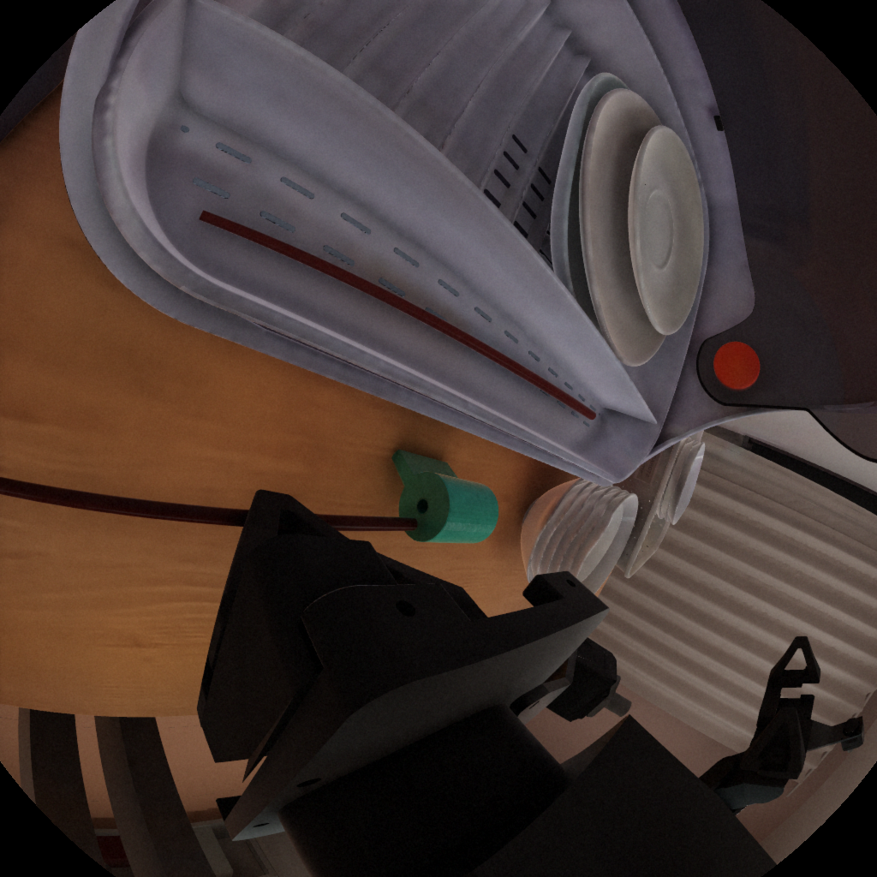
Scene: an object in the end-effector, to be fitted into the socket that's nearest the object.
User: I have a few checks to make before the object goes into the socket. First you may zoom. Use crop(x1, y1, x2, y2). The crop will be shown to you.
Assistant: crop(360, 480, 460, 580)
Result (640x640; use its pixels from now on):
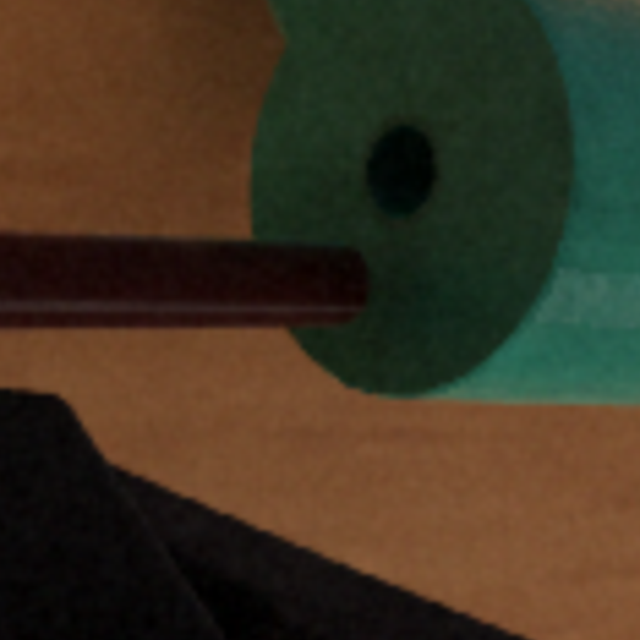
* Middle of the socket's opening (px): x=400, y=171
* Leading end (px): x=338, y=283
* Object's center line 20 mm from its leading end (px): x=149, y=282
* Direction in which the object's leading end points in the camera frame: [0.61, 0.17, 0.77]
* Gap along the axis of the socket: 4.3 mm
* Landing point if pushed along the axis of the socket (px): x=377, y=287

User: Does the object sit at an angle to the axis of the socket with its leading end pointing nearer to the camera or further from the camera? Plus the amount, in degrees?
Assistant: 4° further

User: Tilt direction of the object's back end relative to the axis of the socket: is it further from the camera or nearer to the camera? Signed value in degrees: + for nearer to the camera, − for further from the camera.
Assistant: 4

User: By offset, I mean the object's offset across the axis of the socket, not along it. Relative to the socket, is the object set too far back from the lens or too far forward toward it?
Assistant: Too far back from the lens, 1.2 mm.

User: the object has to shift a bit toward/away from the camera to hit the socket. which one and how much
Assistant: toward, 1.2 mm

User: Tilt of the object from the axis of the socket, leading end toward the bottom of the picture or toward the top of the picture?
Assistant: Up

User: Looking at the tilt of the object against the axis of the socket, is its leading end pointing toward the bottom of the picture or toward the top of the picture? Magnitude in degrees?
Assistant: 3° up
